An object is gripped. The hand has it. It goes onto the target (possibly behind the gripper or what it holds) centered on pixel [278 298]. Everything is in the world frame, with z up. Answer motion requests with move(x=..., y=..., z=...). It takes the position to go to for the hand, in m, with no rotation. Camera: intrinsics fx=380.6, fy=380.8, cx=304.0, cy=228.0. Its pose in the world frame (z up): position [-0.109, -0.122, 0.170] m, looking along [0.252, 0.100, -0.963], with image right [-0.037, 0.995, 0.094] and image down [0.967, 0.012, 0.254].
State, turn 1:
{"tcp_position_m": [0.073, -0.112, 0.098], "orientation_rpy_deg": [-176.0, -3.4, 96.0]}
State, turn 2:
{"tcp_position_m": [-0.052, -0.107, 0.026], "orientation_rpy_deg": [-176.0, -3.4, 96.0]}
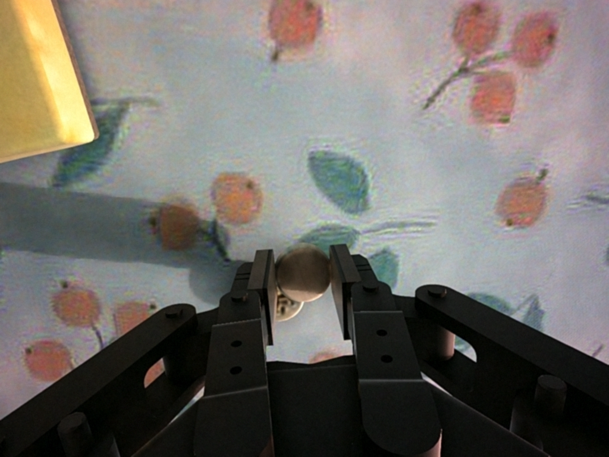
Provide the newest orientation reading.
[-176.0, -3.4, 96.0]

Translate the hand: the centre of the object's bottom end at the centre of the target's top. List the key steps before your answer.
Now at [-0.052, -0.107, 0.026]
Move by [0.015, -0.010, -0.003]
x: -0.052 + 0.015 = -0.037
y: -0.107 - 0.010 = -0.117
z: 0.026 - 0.003 = 0.023
Answer: move(x=-0.037, y=-0.117, z=0.023)

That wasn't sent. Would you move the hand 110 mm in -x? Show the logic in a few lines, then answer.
Now at [-0.052, -0.107, 0.026]
Move by [-0.110, 0.000, 0.000]
x: -0.052 - 0.110 = -0.162
y: -0.107 + 0.000 = -0.107
z: 0.026 + 0.000 = 0.026
Answer: move(x=-0.162, y=-0.107, z=0.026)
